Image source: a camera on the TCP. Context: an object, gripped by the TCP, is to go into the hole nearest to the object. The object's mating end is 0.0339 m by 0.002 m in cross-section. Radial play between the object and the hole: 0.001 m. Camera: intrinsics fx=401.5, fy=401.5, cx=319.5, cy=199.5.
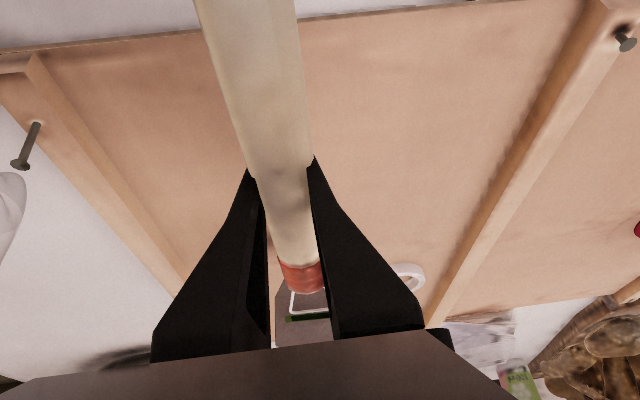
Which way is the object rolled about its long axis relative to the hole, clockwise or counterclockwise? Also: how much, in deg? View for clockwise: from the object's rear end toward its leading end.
1° counterclockwise

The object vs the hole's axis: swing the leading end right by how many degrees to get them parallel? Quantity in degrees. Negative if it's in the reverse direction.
-1

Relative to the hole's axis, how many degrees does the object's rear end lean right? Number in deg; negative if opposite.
-1

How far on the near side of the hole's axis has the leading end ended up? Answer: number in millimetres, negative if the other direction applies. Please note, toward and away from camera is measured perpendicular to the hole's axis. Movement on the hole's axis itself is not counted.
-0.8

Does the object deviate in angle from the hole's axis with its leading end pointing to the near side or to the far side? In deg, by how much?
0°
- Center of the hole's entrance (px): [316, 316]
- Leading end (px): [314, 311]
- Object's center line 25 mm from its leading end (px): [311, 297]
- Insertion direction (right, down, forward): [0.05, 0.58, 0.82]
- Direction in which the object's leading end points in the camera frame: [0.06, 0.57, 0.82]
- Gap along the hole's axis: 8.2 mm
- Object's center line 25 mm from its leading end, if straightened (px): [311, 297]
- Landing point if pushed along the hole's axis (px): [315, 315]
